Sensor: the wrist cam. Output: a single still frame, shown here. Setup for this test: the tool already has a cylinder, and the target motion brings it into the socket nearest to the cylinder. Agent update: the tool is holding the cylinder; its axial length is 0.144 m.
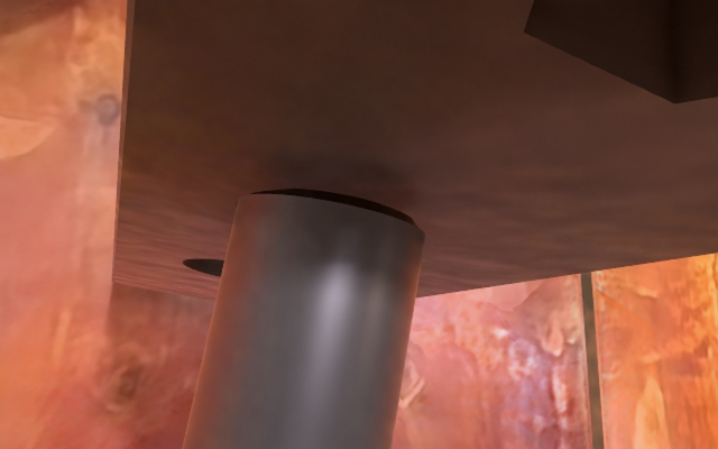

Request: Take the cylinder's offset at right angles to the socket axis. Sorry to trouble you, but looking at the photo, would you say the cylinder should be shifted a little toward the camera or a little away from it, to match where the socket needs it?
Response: away

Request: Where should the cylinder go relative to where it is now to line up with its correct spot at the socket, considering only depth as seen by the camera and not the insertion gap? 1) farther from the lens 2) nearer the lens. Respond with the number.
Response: 1

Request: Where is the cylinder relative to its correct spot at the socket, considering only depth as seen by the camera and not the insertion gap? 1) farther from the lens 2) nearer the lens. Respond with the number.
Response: 2

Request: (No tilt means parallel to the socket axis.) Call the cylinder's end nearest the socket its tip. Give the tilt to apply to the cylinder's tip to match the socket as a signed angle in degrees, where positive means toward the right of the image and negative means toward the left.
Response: -2°

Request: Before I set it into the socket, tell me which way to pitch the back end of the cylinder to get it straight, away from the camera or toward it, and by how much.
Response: Toward the camera by 6°

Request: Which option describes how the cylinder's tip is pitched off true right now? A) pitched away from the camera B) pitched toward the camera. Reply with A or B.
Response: B

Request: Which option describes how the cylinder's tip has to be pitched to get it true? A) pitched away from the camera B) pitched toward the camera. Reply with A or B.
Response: A
